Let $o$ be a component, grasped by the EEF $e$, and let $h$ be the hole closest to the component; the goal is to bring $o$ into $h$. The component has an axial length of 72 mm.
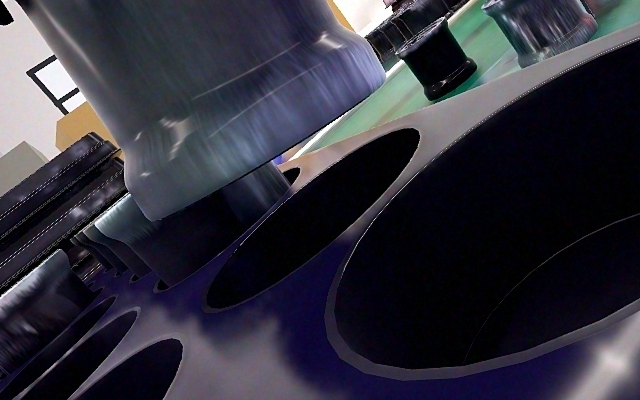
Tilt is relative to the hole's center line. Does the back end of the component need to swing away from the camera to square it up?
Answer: No

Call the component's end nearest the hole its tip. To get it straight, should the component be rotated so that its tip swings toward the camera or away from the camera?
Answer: Away from the camera

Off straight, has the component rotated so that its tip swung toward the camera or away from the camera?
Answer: Toward the camera

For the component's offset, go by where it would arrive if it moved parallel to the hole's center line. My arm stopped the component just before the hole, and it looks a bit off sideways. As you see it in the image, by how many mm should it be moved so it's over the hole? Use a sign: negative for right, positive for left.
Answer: +2 mm

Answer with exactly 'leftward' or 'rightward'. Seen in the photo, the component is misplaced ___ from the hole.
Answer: rightward

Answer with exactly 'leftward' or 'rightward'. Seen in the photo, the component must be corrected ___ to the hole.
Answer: leftward

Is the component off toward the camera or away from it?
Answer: toward

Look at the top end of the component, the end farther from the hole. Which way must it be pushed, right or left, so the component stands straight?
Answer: Left
